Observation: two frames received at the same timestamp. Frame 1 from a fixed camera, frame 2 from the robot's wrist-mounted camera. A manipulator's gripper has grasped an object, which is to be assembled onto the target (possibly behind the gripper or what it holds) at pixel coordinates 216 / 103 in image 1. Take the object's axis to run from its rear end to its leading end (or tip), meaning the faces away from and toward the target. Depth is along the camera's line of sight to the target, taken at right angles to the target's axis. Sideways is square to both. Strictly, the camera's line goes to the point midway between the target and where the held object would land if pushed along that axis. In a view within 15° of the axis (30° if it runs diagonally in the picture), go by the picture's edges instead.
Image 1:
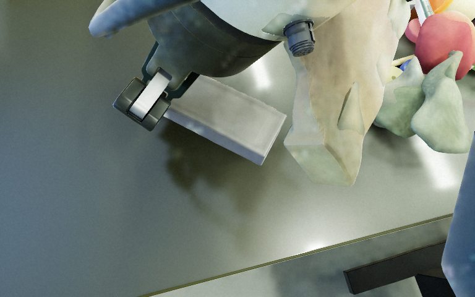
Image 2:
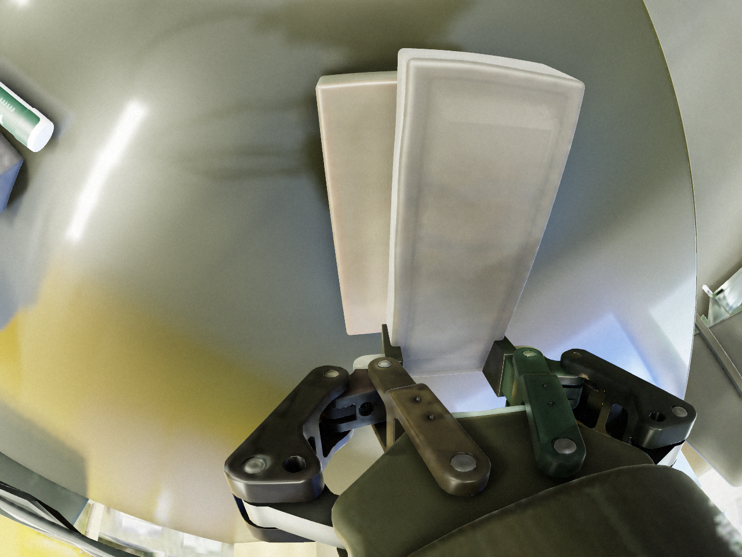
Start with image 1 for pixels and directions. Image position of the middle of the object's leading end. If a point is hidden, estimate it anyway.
(213, 117)
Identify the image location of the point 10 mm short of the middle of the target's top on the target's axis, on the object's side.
(216, 98)
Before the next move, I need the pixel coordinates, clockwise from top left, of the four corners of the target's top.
(177, 61), (277, 108), (258, 148), (153, 97)
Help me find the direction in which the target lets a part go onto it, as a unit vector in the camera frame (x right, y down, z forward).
[-0.09, 0.31, 0.95]
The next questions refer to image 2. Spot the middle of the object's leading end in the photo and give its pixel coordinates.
(452, 226)
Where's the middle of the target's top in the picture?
(394, 231)
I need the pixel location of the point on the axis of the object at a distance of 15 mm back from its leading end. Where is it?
(461, 251)
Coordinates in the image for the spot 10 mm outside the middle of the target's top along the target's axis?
(397, 245)
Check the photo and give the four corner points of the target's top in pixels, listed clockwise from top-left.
(313, 84), (463, 78), (443, 327), (347, 336)
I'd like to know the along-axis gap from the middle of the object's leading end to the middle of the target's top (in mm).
11
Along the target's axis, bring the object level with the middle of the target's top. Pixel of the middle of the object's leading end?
(445, 212)
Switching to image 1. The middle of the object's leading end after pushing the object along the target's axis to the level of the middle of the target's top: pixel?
(213, 122)
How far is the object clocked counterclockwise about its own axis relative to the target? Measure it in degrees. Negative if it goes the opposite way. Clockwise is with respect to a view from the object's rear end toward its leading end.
-3
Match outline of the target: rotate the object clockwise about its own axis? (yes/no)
No
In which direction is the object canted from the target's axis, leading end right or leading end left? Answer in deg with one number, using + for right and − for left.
2
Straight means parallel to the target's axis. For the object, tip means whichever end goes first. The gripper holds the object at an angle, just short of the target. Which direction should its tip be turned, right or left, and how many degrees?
Left, 2 degrees
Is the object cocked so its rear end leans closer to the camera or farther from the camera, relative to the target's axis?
Farther
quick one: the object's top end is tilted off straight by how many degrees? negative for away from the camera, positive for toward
-4°
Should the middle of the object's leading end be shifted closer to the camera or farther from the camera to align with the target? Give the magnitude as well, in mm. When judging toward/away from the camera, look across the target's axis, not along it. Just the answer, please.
22 mm farther
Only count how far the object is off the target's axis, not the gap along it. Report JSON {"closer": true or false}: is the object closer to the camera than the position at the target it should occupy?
{"closer": true}
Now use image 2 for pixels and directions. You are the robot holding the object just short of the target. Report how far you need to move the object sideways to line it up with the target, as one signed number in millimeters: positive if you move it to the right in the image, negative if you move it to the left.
-22 mm
